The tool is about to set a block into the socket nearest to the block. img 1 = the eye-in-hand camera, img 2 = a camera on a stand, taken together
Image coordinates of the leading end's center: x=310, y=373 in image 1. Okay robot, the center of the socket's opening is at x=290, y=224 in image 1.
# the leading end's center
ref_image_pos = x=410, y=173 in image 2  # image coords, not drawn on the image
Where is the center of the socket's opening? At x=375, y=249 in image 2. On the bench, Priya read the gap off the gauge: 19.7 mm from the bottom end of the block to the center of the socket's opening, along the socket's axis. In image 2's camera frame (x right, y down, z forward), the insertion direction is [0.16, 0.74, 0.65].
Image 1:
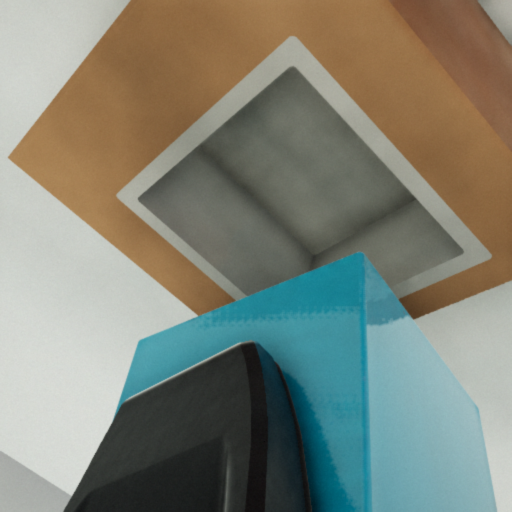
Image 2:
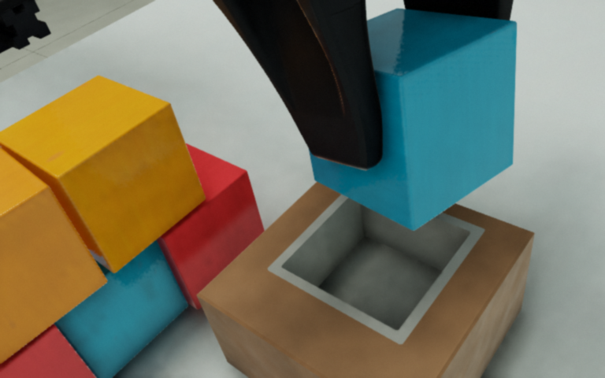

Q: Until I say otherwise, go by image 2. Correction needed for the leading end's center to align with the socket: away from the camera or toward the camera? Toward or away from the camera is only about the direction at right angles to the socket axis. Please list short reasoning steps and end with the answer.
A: Image 2: leading end at x=410, y=173, socket at x=375, y=249
Image 1: leading end at x=310, y=373, socket at x=290, y=224
Let g be the gap along the axis, d the offset away from image 2's camera, and s the offset to the right in image 2
s ≈ 11.4 mm
In image 2 it looks 20.3 mm out along the axis: 0.67 g + 0.74 d - 0.04 s = 20.3
In image 1 it looks 11.3 mm across the axis (right is positive): 1.0 d + 0.1 s = 11.3
Solving: g = 19.8 mm, d = 10.2 mm
Answer: toward

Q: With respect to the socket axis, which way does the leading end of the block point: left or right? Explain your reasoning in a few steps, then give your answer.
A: Leading end at x=410, y=173
30 mm back along its center line: x=401, y=72
If it were straight, that would be at x=406, y=80
The difference has a component of 3.7 px left
At about 4.07 px/mm, that's 3.7 / 4.07 = 0.9 mm
Its rear end leans asin(0.9 / 30) = 2° that way, so its leading end points right
Answer: right

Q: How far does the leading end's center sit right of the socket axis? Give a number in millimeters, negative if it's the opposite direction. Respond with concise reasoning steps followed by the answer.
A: Leading end at x=410, y=173, socket at x=375, y=249
Gap along the axis ≈ 19.7 mm
Pushed straight in, it lands at x=412, y=222
Its miss has a component of 38.5 px right
Scale that way ≈ 3.37 px/mm
Offset = 38.5 / 3.37 = 11.4 mm
Answer: +11.4

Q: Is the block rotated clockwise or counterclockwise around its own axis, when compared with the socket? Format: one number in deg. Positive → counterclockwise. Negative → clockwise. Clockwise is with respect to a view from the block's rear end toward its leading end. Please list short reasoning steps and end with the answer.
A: Across its leading end, its midline runs from x=358, y=204 to x=456, y=145
Matched to the socket, that would run from x=370, y=209 to x=444, y=142
So it's rolled about 12° clockwise
Answer: -12

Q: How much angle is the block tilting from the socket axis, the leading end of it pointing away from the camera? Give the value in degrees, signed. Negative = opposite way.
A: -10

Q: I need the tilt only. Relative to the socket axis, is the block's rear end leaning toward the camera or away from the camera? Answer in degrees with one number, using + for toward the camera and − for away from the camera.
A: -10

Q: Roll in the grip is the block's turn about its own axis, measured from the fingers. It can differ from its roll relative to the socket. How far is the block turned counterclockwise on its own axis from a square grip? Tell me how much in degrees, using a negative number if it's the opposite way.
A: -2
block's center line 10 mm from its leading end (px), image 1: x=307, y=429
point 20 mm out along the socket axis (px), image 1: x=258, y=309
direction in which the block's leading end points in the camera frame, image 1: [0.11, -0.68, 0.73]
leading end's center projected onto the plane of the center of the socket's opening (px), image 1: x=333, y=286

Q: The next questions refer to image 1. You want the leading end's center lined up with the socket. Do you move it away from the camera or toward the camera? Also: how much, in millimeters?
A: toward, 11.2 mm
